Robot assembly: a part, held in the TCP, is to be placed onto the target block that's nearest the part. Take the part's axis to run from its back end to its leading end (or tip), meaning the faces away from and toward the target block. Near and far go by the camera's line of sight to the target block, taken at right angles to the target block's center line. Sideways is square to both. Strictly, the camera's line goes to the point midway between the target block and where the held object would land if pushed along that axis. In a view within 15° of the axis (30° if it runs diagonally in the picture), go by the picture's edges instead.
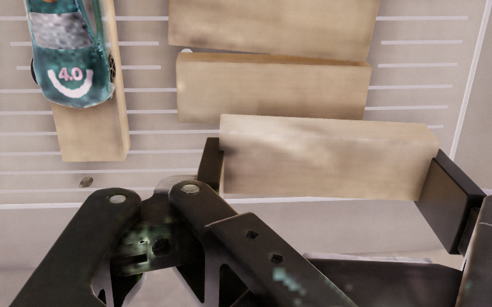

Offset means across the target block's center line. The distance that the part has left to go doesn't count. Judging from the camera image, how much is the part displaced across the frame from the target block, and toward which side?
9.0 mm toward the right
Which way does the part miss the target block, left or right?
right
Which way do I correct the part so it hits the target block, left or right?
left
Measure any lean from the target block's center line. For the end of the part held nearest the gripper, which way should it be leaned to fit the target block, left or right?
right
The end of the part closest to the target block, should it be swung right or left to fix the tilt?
It should be swung left.
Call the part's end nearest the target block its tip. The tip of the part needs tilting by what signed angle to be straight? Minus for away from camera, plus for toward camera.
-3°
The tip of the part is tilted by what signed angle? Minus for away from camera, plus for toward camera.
+3°
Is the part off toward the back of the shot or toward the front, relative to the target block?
Toward the back
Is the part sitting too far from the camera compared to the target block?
Yes
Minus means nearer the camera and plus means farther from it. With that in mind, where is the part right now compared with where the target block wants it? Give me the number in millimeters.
+20.6 mm
